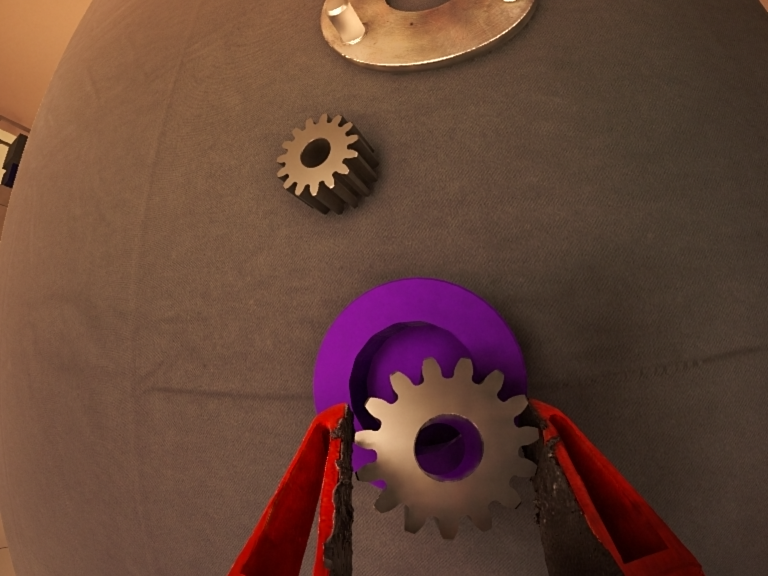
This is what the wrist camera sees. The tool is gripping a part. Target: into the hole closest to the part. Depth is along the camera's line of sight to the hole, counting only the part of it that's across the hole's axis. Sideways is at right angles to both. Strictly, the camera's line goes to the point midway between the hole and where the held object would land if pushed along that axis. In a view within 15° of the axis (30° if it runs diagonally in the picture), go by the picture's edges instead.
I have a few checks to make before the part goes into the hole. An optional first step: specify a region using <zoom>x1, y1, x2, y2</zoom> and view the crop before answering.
<zoom>200, 166, 610, 576</zoom>
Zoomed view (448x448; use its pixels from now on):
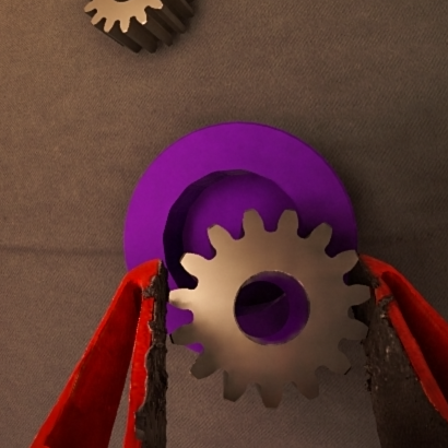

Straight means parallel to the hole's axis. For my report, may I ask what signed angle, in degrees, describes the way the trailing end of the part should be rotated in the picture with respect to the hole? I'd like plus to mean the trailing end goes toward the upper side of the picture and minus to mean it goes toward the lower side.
-3°

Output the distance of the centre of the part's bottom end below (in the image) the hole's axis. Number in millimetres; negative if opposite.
20

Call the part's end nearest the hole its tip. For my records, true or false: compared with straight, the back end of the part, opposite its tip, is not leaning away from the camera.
True

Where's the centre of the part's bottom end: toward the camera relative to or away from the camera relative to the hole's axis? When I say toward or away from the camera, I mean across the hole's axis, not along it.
toward

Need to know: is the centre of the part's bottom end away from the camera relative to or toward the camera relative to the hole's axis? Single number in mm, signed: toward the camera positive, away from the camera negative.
1

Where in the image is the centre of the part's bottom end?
(260, 309)

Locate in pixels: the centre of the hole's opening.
(231, 243)

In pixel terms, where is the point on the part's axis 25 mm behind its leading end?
(271, 308)

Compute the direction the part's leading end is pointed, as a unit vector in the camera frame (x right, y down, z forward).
[0.05, 0.40, 0.91]

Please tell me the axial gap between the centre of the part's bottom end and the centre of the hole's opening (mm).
11 mm

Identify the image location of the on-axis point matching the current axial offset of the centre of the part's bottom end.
(220, 246)

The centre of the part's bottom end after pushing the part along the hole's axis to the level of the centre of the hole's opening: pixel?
(268, 301)

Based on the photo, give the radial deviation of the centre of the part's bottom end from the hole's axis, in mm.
20 mm

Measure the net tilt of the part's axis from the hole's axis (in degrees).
21°
